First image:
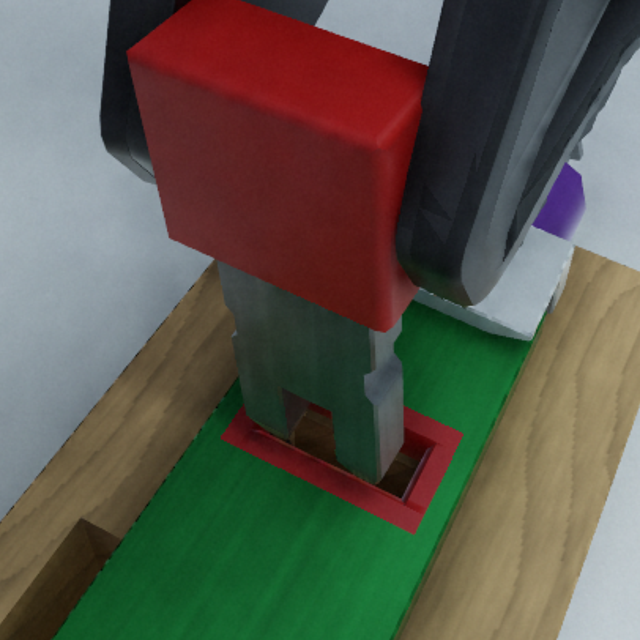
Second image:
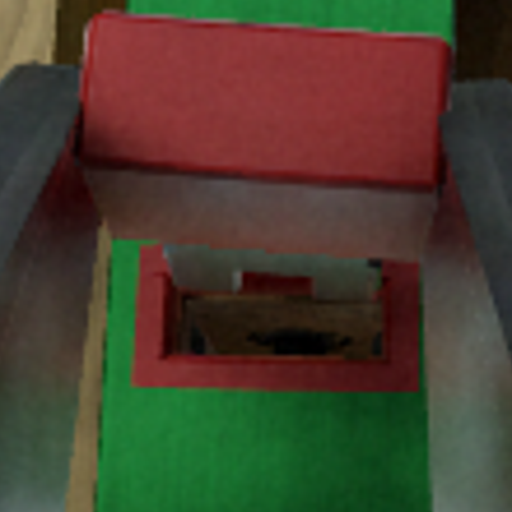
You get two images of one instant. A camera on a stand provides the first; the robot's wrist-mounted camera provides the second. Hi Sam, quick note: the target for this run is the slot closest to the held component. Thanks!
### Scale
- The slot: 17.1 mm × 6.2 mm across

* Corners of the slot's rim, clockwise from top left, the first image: (289, 378), (430, 444), (402, 498), (256, 427)
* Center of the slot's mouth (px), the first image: (343, 436)
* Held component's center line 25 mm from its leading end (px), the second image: (272, 204)
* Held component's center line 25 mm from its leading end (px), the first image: (309, 295)
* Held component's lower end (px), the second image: (278, 275)
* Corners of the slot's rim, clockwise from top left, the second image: (170, 278), (386, 281), (384, 359), (166, 355)
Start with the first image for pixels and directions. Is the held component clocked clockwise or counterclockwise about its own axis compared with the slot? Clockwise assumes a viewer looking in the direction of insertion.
Clockwise
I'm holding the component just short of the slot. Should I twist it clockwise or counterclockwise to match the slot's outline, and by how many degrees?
Counterclockwise, 3 degrees.
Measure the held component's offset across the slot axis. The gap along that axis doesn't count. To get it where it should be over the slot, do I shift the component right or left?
right
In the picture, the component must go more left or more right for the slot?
More right
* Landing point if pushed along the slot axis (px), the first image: (326, 460)
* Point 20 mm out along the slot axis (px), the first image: (345, 331)
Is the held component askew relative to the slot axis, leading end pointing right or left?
Right
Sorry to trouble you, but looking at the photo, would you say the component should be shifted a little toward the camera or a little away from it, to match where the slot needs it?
away
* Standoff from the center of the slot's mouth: 0.26 cm
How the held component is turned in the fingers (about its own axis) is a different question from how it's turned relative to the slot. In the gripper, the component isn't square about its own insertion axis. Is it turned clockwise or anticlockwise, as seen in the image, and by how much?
clockwise, 2°
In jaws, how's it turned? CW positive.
+2°
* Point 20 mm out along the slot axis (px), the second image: (250, 261)
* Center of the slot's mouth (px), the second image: (276, 318)
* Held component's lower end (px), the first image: (326, 448)
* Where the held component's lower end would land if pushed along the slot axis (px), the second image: (281, 282)
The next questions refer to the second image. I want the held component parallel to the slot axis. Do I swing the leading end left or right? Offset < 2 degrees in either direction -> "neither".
Right
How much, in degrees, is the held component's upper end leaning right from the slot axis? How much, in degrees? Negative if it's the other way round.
4
